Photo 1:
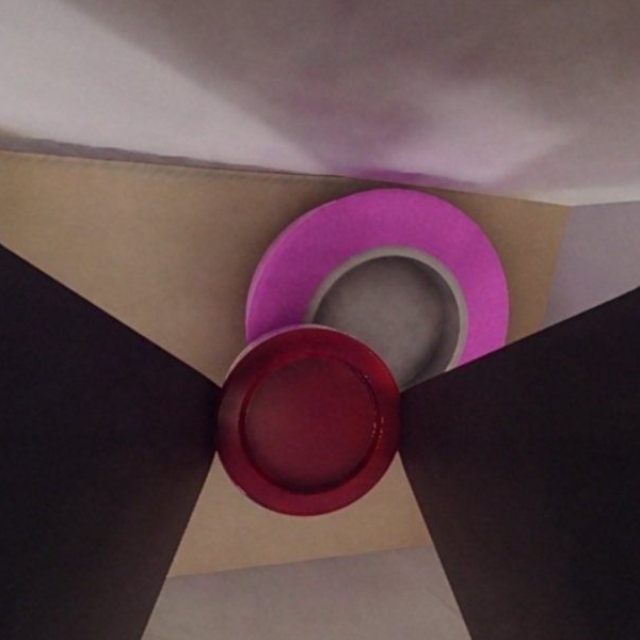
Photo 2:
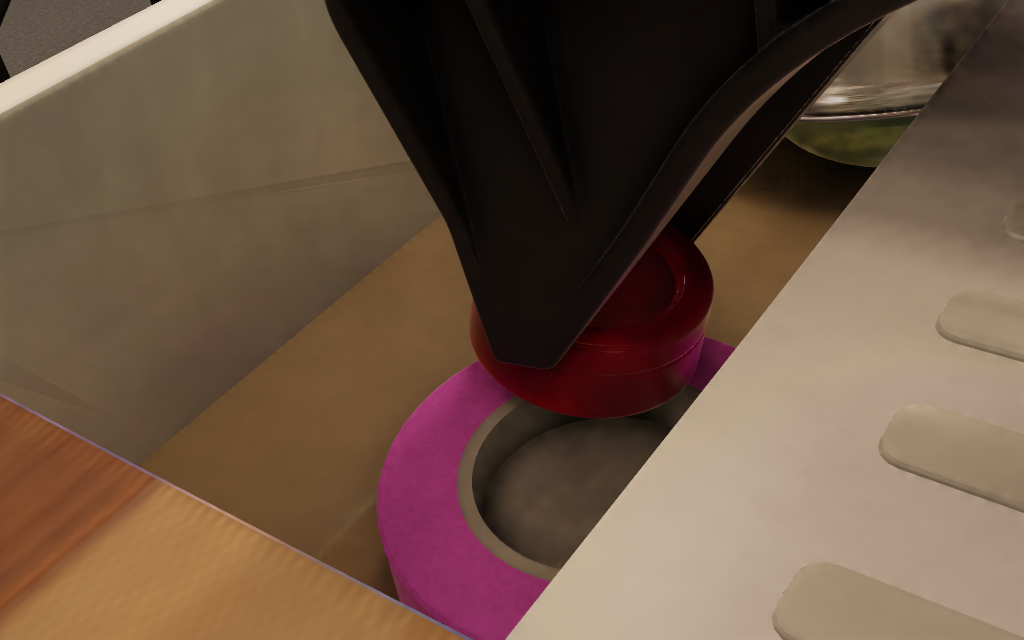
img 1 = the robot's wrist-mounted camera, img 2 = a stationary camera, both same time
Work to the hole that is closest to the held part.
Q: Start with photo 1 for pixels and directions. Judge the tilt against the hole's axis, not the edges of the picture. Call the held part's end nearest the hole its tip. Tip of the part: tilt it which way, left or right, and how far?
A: 2.6° to the left
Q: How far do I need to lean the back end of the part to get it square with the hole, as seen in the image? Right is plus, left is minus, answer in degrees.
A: 2.6°
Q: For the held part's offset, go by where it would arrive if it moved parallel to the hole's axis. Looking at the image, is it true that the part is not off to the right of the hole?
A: Yes
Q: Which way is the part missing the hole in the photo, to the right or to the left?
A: It's missing it to the left.
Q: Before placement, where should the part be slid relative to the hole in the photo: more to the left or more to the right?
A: It should be slid more to the right.
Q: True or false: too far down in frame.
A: True
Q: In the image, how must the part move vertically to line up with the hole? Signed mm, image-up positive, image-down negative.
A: +17 mm
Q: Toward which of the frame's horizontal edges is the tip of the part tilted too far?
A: Toward the bottom edge
